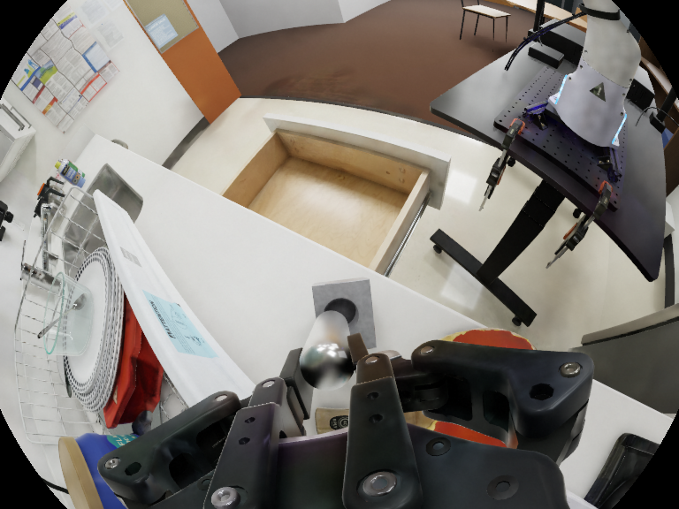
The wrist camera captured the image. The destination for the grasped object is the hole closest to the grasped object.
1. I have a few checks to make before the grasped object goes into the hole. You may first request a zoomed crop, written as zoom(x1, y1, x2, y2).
zoom(260, 290, 380, 410)
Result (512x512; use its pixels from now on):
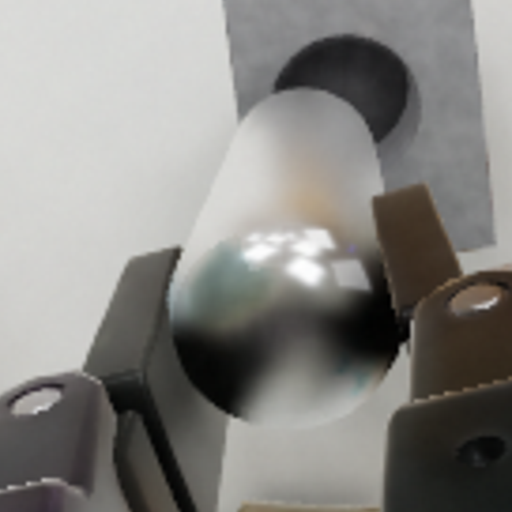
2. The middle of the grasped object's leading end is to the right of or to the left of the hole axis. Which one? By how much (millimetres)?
Left, 7.8 mm
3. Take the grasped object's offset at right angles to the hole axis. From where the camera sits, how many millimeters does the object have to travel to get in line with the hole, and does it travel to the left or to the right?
7.8 mm, to the right
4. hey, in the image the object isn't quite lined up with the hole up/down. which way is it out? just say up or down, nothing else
down
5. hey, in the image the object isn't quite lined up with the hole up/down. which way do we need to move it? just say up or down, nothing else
up
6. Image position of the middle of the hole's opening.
(345, 109)
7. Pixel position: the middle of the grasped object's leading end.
(304, 156)
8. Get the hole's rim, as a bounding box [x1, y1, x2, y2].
[270, 35, 420, 182]
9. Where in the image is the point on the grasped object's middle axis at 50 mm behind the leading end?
(295, 230)
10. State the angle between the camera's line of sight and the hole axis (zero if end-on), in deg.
11 deg
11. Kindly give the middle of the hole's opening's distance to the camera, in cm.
20.7 cm
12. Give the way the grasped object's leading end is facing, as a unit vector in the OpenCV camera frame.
[-0.01, 0.07, 1.00]
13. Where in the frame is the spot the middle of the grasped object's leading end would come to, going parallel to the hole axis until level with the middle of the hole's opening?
(303, 149)
